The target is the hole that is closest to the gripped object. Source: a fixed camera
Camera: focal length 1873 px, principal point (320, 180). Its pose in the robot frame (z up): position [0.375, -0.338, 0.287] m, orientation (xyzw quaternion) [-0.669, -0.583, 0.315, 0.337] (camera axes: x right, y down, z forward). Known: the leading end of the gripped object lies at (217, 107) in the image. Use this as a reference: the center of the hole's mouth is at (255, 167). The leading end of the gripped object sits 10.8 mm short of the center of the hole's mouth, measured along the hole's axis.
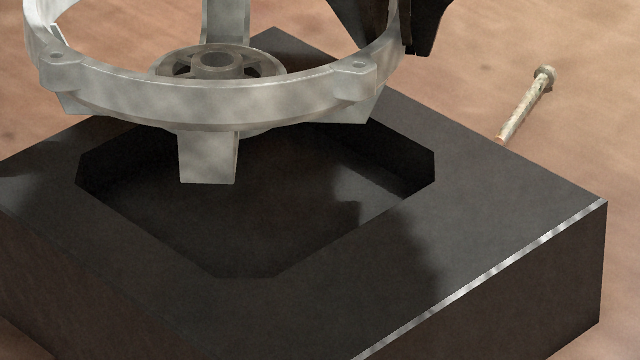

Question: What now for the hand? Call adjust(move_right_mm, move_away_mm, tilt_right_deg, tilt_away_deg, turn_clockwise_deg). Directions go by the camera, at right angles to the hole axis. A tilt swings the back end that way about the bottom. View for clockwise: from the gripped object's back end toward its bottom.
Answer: adjust(8.1, -10.4, -4, -4, 1)
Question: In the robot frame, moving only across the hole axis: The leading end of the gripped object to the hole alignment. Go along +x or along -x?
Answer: +x
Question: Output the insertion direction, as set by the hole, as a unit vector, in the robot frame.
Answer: [0.00, 0.00, -1.00]
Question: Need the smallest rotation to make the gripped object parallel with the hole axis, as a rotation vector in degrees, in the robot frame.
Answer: [4, 4, 0]
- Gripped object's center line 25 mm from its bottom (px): (217, 11)
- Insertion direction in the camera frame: [0.03, 0.82, 0.57]
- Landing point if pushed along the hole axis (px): (219, 145)
